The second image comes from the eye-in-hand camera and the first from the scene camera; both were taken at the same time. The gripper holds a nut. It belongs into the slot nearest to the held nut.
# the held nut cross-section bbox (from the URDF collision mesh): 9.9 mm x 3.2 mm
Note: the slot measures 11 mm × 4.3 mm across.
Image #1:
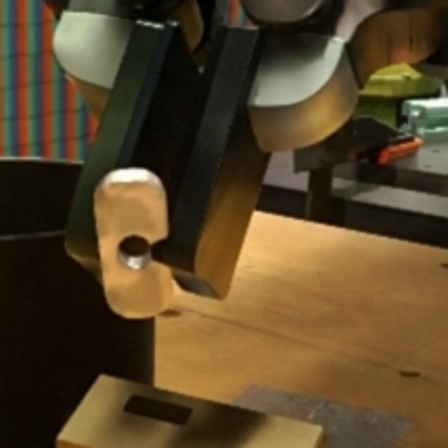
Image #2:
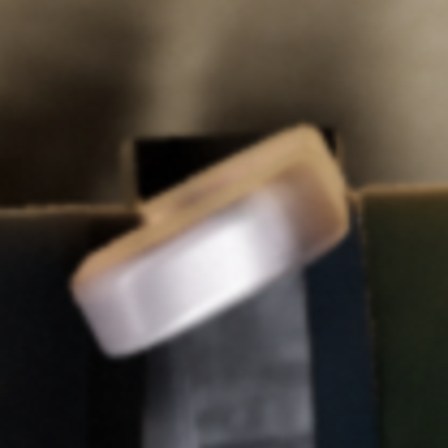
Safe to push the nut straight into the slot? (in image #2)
Not yet. Turn the nut 25 degrees clockwise, as seen from its rear end. Then guide it straight in.
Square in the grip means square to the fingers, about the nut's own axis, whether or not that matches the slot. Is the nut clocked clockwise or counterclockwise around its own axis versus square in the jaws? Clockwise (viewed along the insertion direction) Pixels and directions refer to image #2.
counterclockwise
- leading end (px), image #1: (141, 312)
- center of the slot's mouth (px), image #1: (157, 409)
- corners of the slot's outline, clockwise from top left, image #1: (132, 393), (194, 408), (183, 426), (121, 411)
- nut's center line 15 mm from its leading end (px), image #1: (132, 229)
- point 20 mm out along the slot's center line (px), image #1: (144, 312)
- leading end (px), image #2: (228, 201)
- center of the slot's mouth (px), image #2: (231, 176)
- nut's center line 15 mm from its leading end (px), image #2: (214, 240)
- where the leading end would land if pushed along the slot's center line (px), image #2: (234, 169)
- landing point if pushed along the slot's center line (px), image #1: (155, 411)
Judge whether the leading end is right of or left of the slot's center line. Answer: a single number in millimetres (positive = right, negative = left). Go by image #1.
0
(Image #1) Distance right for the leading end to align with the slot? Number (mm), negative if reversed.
0
